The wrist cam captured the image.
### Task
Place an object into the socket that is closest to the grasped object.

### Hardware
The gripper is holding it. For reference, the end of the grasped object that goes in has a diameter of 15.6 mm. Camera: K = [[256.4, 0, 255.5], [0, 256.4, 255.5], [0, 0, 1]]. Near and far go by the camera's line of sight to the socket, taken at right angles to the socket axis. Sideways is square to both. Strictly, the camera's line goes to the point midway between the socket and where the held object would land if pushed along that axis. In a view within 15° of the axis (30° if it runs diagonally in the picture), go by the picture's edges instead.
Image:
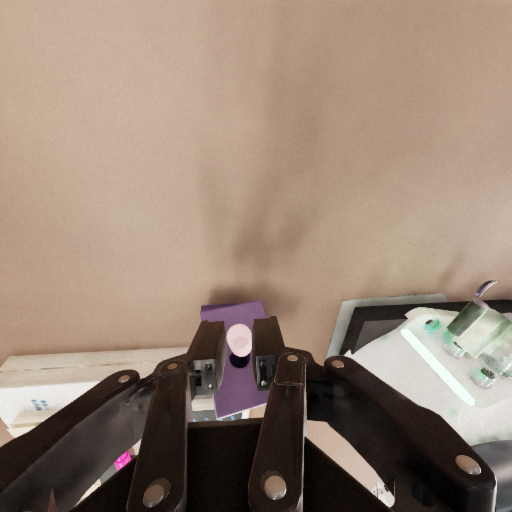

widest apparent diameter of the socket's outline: 22 px
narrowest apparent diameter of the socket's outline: 21 px

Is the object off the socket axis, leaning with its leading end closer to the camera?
no
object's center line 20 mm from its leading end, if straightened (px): (244, 336)
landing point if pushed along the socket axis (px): (238, 352)
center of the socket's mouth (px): (239, 356)
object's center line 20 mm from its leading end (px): (240, 340)
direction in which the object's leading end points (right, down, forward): [0.00, 0.48, 0.88]
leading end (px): (241, 345)

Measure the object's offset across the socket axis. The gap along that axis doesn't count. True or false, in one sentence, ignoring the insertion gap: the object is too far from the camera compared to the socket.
True, it is too far from the camera.
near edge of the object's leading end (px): (237, 356)

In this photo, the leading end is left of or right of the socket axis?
left

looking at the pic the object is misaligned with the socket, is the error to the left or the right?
to the left

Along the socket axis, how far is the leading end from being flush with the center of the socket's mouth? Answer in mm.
Unclear when looking along the axis: probably 7 to 29 mm. A look from the side would settle it.
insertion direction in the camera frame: [-0.16, 0.57, 0.81]
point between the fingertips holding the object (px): (240, 333)

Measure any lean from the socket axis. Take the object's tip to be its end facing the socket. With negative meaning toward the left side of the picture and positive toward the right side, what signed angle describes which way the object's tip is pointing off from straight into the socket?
+6°

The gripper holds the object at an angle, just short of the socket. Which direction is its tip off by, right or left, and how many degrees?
Right, 6 degrees
